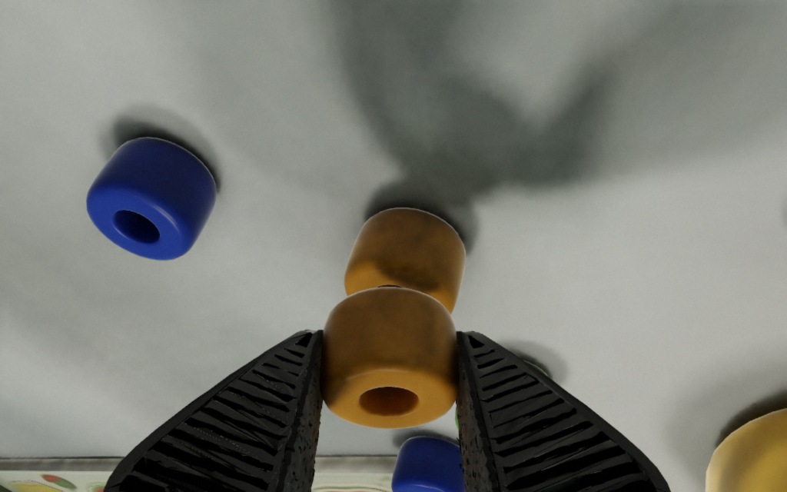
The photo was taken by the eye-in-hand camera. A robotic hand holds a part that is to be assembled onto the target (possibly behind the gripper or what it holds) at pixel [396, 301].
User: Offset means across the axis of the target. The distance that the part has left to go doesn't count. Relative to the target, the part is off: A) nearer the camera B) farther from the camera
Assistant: A

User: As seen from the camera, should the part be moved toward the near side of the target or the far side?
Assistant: far

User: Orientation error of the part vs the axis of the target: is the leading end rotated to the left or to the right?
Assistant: left
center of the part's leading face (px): (390, 320)
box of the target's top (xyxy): [343, 265, 449, 333]
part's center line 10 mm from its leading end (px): (389, 361)
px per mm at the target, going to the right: 4.2
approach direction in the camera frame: [0.24, -0.74, 0.62]
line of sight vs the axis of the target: 55.5 deg
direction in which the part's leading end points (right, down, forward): [0.01, -0.77, 0.64]
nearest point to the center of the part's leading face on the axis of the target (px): (382, 349)
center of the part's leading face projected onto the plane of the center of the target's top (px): (404, 271)
